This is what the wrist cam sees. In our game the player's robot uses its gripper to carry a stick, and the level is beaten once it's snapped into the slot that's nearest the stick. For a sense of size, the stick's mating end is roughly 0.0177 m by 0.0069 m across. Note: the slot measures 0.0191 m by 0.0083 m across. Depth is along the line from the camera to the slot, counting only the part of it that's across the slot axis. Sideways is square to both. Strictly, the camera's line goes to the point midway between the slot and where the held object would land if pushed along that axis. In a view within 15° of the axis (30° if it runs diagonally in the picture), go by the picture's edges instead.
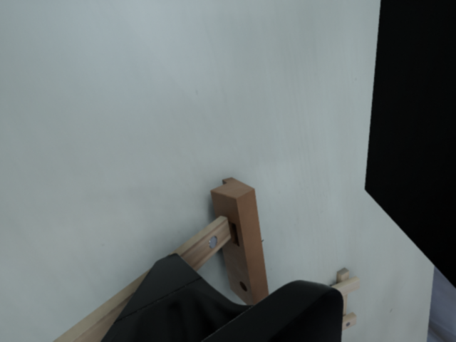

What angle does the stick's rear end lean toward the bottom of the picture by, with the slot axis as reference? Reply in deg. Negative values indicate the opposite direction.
7
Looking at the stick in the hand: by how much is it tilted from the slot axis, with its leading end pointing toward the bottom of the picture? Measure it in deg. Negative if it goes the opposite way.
-7
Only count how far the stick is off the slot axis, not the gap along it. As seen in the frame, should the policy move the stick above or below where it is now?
Below
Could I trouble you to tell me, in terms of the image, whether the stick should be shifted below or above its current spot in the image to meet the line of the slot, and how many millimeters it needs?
Below, 7.5 mm
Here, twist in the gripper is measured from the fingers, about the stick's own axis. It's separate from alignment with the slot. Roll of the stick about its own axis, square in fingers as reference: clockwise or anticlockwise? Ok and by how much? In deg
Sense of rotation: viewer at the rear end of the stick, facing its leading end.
3° anticlockwise
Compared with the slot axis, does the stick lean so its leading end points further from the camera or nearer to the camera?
further
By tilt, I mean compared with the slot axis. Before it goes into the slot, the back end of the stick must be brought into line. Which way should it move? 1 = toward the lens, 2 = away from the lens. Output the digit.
2
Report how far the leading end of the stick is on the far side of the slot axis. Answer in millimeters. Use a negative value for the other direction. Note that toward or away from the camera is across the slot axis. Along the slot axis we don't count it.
2.0
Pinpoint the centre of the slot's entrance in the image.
(233, 233)
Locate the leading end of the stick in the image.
(225, 226)
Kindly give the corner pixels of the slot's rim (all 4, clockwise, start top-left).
(228, 220), (235, 224), (239, 246), (232, 242)
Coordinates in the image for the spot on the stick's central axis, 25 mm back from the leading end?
(202, 247)
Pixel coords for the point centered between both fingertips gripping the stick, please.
(168, 273)
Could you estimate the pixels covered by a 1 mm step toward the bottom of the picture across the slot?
1.4
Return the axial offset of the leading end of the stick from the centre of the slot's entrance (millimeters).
1.5
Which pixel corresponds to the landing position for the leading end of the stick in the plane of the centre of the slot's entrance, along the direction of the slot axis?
(227, 225)
